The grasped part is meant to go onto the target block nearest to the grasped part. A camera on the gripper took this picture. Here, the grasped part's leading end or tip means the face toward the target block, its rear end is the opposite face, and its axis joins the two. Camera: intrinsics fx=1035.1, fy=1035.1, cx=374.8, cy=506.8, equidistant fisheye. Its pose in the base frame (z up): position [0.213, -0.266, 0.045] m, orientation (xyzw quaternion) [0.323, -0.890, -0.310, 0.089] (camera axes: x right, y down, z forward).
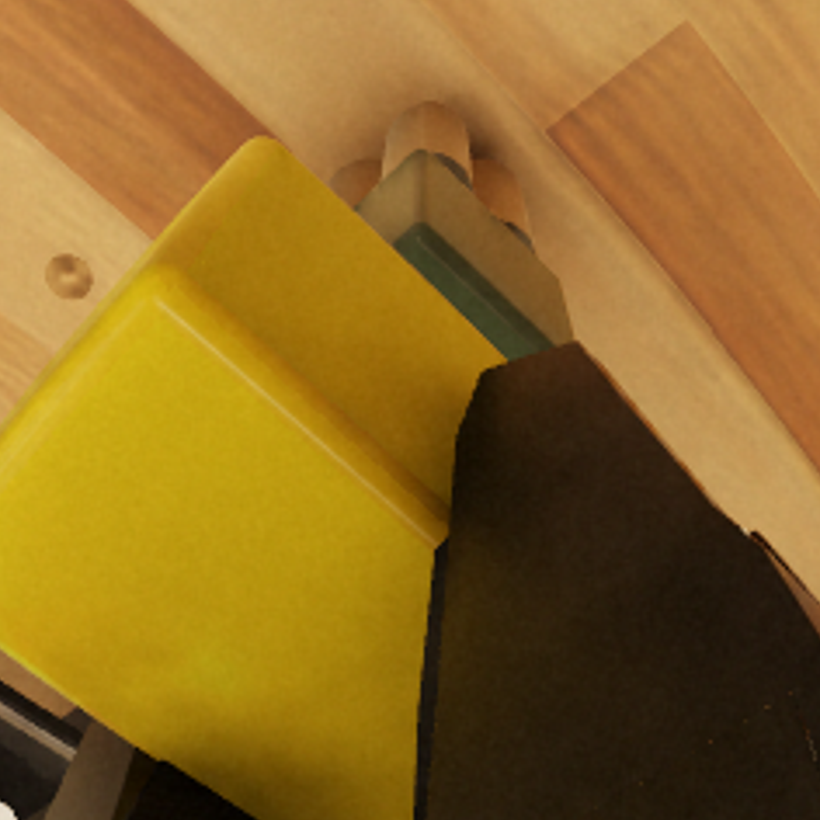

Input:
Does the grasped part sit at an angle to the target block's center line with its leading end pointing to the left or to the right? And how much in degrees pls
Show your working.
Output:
Leading end at x=418, y=494
20 mm back along its center line: x=400, y=654
If it were straight, that would be at x=415, y=666
The difference has a component of 15.8 px to the left
At about 14.47 px/mm, that's 15.8 / 14.47 = 1.1 mm
Its rear end leans asin(1.1 / 20) = 3° that way, so its leading end points to the right
So: 3 degrees right
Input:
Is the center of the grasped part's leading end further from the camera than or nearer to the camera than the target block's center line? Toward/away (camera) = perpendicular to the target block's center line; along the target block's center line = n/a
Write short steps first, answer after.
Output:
Leading end at x=418, y=494, target block at x=417, y=385
Gap along the axis ≈ 32.4 mm
Pushed straight on, it lands at x=420, y=318
Its miss has a component of 67.5 px nearer to the camera
Scale that way ≈ 7.75 px/mm
Offset = 67.5 / 7.75 = 8.7 mm
So: Nearer
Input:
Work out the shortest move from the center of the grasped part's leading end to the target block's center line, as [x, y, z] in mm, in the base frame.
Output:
[-5.4, 6.9, 0.0]
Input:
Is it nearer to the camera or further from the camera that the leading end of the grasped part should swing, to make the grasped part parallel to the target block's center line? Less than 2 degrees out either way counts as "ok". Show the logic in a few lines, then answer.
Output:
Leading end at x=418, y=494
20 mm back along its center line: x=400, y=654
If it were straight, that would be at x=415, y=666
The difference has a component of 10.9 px nearer to the camera
At about 10.02 px/mm, that's 10.9 / 10.02 = 1.1 mm
Its rear end leans asin(1.1 / 20) = 3° that way, so its leading end points further from the camera
So: Nearer
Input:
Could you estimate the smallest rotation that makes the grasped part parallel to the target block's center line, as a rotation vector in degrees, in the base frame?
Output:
[0, -4, 0]
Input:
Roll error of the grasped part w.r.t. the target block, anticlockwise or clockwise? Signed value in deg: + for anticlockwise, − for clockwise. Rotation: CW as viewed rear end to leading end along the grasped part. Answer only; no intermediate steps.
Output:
0
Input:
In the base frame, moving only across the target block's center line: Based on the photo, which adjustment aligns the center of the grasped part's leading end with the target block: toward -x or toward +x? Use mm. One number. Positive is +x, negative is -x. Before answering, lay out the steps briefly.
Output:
Move to the right ≈ -0.3 mm, along [-0.77, -0.64, 0.00]
Move further from the camera ≈ 8.7 mm, along [-0.64, 0.77, 0.00]
x: -0.3 × -0.77 + 8.7 × -0.64 = -5.3 mm
So: -5.3
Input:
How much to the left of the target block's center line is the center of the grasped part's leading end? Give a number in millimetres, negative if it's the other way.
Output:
-0.3
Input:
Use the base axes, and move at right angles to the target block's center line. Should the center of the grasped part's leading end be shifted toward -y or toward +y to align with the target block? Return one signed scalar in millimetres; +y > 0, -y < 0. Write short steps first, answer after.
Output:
Move to the right ≈ -0.3 mm, along [-0.77, -0.64, 0.00]
Move further from the camera ≈ 8.7 mm, along [-0.64, 0.77, 0.00]
y: -0.3 × -0.64 + 8.7 × 0.77 = 6.9 mm
So: 6.9
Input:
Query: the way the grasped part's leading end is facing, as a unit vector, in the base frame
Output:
[-0.08, 0.01, -1.00]
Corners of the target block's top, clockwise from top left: x=241, y=385, x=421, y=220, x=593, y=387, x=413, y=524
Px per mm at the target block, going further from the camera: 7.5
